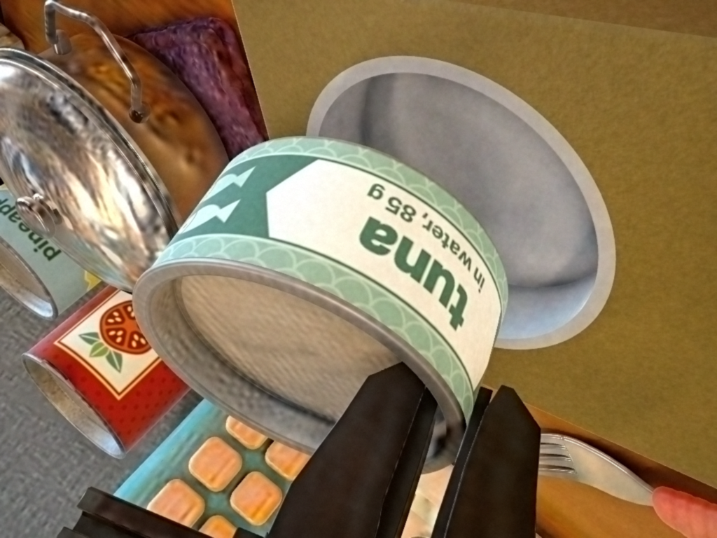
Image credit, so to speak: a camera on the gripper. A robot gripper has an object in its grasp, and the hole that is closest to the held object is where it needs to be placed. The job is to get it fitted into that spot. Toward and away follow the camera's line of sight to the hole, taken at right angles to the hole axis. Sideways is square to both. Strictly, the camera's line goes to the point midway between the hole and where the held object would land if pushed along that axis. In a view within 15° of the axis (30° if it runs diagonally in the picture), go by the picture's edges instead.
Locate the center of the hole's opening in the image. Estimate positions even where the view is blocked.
(443, 219)

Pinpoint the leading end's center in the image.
(357, 256)

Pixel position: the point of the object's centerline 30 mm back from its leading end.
(295, 376)

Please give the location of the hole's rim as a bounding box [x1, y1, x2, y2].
[316, 72, 596, 338]

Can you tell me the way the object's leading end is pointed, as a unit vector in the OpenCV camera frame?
[0.38, -0.74, 0.56]

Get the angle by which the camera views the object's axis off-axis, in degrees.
55°

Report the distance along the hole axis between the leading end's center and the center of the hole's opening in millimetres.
18.5 mm

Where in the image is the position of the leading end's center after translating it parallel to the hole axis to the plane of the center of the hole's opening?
(405, 205)

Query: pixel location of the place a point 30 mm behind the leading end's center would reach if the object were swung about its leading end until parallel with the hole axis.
(262, 355)

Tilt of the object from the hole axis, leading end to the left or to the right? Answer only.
Left

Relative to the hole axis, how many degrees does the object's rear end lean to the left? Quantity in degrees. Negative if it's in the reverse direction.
-13

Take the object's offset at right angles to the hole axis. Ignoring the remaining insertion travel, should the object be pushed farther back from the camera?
No.
